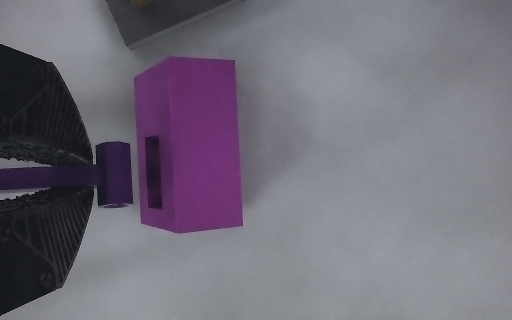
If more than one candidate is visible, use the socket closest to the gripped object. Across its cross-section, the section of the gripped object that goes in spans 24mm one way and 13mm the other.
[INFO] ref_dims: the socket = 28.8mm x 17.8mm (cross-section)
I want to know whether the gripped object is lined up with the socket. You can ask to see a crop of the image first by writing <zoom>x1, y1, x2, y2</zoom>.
<zoom>0, 40, 280, 320</zoom>
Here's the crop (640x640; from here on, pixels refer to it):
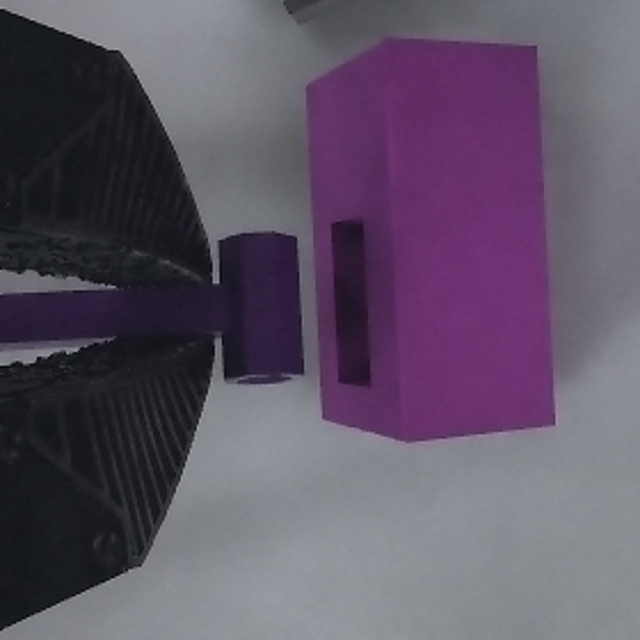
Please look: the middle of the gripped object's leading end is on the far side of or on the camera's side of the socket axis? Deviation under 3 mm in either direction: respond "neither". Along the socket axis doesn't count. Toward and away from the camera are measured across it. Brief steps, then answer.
Leading end at (300, 307), socket at (350, 302)
Gap along the axis ≈ 8.5 mm
Pushed straight in, it lands at (348, 304)
Its miss has a component of 2.0 px away from the camera
Scale that way ≈ 1.82 px/mm
Offset = 2.0 / 1.82 = 1.1 mm
So: neither
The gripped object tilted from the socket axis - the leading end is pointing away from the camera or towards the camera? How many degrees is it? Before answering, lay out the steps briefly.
If it were straight, the gripped object would be seen about 74° from end-on
It's seen about 88° from end-on
Its back end leans 88 - 74 = 14° away from the camera, so its leading end points towards the camera
So: towards, 14 deg
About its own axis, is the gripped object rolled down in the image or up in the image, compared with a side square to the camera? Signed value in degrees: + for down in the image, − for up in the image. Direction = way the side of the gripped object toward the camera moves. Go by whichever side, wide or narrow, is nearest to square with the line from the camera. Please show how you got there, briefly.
Across its leading end, its midline runs from (296, 239) to (304, 377)
Square to the camera, that would run from (297, 237) to (303, 377)
So it's rolled about 11° up in the image
So: -11
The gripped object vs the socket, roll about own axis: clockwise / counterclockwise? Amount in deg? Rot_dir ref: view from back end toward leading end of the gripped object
counterclockwise, 11 deg
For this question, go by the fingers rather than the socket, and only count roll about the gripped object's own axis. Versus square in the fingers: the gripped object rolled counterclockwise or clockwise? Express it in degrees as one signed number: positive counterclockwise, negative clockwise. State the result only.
11
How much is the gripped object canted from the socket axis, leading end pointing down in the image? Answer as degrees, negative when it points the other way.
0
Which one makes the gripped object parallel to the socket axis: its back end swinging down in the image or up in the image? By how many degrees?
0 deg
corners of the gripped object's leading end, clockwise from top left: (297, 233), (304, 373), (303, 380), (296, 245)
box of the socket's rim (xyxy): [330, 216, 371, 388]
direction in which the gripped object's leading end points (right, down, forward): [0.96, -0.04, 0.26]
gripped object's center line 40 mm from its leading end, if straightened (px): (45, 321)
